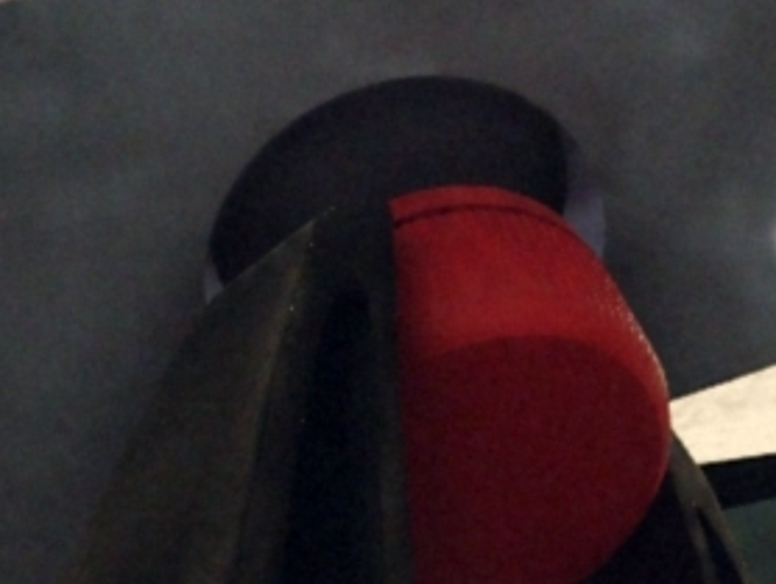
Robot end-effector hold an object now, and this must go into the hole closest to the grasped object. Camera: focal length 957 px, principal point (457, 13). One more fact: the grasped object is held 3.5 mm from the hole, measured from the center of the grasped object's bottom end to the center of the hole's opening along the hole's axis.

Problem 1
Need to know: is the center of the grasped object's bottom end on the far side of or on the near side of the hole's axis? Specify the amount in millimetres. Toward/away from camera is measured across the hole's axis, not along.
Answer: far side, 6.1 mm
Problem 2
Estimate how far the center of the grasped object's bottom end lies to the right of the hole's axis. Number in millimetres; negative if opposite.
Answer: +0.1
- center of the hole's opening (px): (414, 264)
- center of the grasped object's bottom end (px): (442, 340)
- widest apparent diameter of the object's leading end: 351 px
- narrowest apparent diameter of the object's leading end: 280 px
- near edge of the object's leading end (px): (392, 198)
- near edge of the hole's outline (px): (352, 89)
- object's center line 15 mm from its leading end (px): (488, 467)
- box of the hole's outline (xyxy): [204, 76, 603, 430]
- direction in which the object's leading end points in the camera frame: [-0.24, -0.31, 0.92]
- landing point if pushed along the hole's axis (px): (434, 316)
